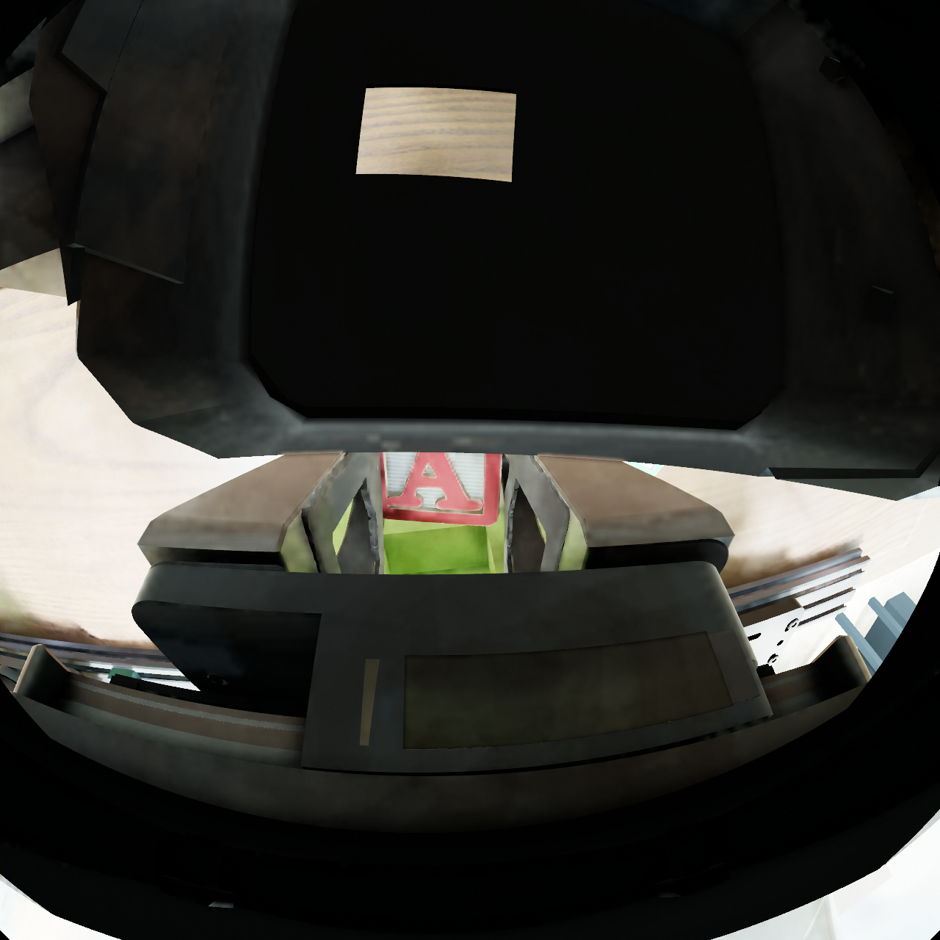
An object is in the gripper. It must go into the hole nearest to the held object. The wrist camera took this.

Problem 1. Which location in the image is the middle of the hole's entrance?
(434, 564)
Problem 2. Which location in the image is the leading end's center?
(444, 490)
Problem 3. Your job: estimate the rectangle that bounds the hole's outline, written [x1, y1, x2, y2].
[372, 523, 501, 613]
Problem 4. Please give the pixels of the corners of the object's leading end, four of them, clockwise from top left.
(403, 461), (500, 466), (496, 527), (377, 519)
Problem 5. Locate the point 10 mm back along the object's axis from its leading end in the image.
(443, 457)
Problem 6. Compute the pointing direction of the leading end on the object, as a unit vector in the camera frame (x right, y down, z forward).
[-0.01, 0.87, 0.49]
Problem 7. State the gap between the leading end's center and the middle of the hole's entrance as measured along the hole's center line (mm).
23.9 mm
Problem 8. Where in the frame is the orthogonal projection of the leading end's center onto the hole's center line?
(423, 496)
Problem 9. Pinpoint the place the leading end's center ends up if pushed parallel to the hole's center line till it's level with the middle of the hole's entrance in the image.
(453, 558)
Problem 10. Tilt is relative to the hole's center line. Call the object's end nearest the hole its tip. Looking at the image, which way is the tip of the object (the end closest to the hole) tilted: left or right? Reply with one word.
left
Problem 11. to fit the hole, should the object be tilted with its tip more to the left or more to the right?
right
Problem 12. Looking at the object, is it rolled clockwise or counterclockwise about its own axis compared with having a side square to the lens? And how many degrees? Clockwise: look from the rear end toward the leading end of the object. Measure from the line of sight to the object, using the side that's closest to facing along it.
Clockwise, 8°
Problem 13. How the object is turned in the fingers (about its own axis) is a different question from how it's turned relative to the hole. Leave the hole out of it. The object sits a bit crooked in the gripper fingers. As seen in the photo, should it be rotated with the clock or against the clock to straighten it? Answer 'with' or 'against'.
against
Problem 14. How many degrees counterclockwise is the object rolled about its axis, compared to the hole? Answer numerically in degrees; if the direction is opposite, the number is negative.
-10
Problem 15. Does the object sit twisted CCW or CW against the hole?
It sits twisted 10° CW.
